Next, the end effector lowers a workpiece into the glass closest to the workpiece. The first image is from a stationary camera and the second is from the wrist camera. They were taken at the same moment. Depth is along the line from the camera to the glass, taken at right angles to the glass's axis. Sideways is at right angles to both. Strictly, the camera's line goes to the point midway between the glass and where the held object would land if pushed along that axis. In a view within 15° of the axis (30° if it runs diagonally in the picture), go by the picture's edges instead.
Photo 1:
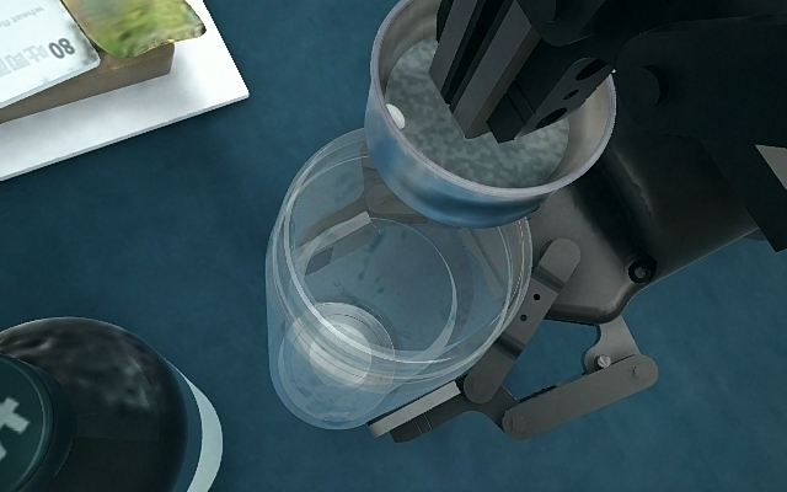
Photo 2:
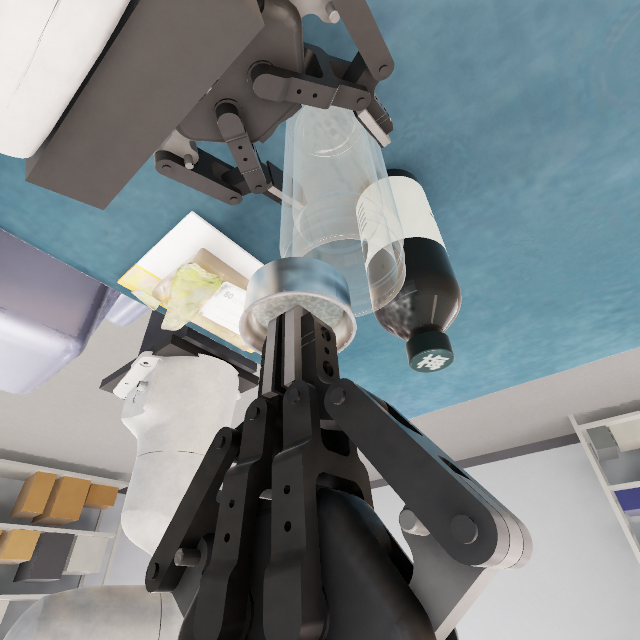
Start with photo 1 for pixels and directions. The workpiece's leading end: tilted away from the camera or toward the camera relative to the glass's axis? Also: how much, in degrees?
0 deg
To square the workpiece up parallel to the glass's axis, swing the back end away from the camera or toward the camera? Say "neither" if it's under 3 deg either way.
neither
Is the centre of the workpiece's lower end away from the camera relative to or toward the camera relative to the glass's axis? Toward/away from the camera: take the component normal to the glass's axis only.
Away
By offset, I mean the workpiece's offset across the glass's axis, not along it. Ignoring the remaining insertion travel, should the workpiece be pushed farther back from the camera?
No.
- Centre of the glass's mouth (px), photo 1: [410, 236]
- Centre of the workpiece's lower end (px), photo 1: [466, 132]
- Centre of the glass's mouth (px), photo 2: [344, 282]
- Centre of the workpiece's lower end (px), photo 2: [298, 294]
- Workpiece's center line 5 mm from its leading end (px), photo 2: [298, 302]
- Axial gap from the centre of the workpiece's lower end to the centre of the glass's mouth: 13.0 mm
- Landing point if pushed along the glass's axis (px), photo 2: [298, 274]
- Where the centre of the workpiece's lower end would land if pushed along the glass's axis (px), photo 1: [451, 158]
